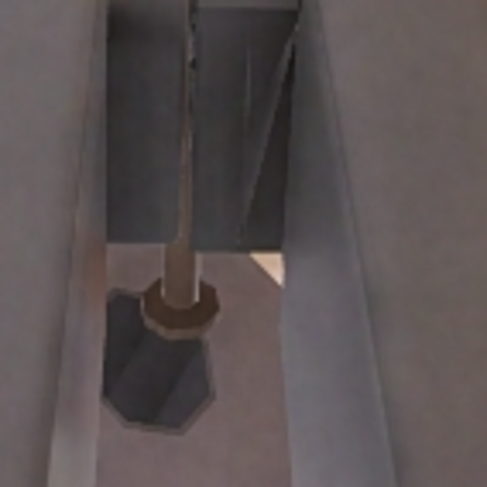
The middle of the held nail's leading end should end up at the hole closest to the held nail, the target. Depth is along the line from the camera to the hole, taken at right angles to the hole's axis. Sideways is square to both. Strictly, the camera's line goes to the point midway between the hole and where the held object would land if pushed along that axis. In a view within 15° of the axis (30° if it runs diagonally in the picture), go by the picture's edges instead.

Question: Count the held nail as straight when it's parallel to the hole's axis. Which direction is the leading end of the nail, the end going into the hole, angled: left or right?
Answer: right
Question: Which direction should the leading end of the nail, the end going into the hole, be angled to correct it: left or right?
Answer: left
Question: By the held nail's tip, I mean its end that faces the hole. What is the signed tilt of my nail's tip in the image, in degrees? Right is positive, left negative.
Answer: 25°
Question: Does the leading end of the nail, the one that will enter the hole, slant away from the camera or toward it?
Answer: toward
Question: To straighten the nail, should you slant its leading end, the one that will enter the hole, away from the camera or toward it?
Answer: away
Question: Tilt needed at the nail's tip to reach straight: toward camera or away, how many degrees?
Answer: Away, 2°
